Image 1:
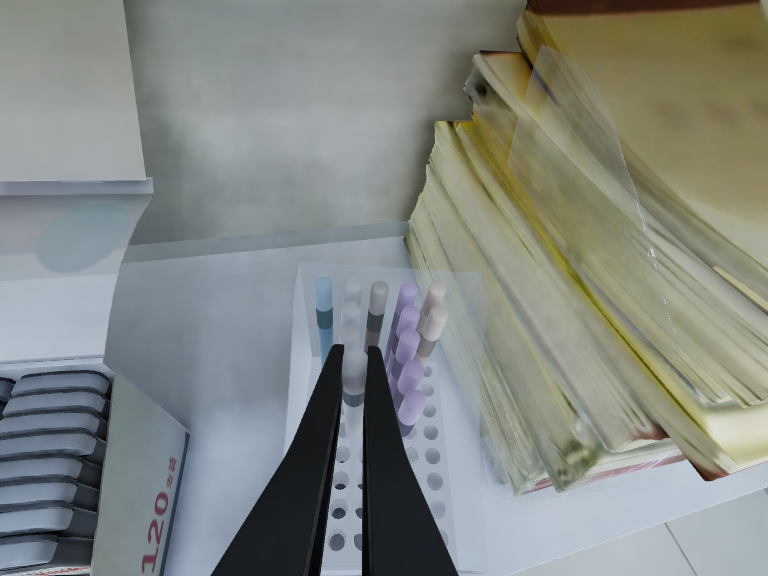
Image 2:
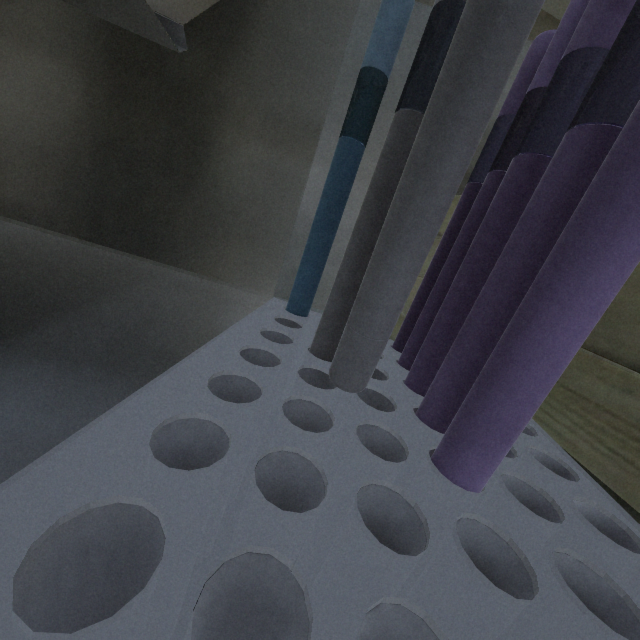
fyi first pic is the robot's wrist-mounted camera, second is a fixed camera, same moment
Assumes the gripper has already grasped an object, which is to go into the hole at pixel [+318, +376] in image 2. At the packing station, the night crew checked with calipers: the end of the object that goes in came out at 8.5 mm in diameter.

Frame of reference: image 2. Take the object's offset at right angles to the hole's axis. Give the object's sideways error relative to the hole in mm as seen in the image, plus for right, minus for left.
+6.0 mm

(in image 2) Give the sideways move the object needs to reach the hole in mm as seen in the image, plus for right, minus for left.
-6.0 mm

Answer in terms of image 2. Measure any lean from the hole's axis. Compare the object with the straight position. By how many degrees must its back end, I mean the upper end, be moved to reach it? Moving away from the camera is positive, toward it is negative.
+7.6°

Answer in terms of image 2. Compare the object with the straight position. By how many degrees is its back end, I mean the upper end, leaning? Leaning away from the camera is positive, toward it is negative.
-7.6°

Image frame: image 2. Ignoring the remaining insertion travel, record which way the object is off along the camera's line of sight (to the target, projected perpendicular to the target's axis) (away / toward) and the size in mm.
Toward, 2.0 mm

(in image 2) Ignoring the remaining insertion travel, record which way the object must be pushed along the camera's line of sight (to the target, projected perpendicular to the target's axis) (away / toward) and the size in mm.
Away, 2.0 mm

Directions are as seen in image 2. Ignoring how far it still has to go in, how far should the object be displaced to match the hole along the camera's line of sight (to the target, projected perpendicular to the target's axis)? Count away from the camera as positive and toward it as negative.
+2.0 mm
